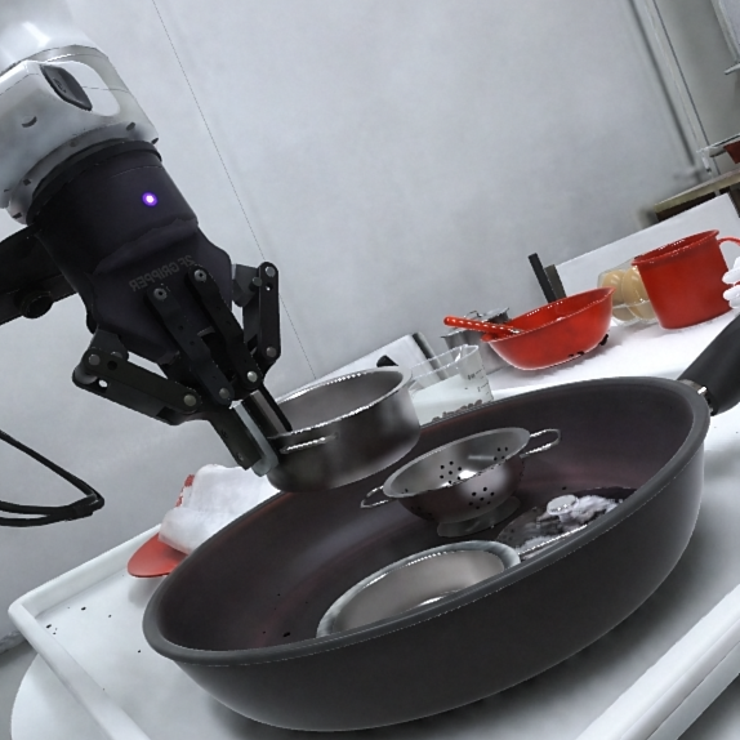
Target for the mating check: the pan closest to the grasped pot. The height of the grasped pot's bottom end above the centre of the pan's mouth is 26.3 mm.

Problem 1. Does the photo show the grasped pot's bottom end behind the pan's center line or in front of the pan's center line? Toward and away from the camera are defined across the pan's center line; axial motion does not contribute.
Behind

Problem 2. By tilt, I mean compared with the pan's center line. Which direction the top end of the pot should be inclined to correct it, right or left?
It should be inclined to the left.

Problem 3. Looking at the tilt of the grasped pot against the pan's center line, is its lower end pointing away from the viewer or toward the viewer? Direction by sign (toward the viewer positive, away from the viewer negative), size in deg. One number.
-6

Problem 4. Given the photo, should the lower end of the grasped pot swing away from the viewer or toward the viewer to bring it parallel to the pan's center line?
Toward

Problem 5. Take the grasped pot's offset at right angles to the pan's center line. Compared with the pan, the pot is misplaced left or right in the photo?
Left

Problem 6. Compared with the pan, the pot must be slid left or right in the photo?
Right

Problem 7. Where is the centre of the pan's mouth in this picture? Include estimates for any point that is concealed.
[409, 489]

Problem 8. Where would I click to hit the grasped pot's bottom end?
[346, 459]

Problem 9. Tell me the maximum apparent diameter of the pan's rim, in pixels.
582 px

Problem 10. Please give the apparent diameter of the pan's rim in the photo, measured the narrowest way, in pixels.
165 px

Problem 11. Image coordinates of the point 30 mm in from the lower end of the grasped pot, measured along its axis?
[329, 410]

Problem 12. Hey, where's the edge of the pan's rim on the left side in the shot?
[157, 596]

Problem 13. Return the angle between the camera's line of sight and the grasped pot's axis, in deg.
73°

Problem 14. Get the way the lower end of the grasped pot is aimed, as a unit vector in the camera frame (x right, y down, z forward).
[0.33, 0.93, 0.18]

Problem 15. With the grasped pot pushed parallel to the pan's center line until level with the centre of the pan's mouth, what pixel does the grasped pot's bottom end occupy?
[364, 501]

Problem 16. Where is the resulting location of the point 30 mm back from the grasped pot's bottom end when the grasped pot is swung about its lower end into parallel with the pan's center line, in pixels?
[325, 410]

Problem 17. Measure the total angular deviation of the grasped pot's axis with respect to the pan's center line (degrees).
7°
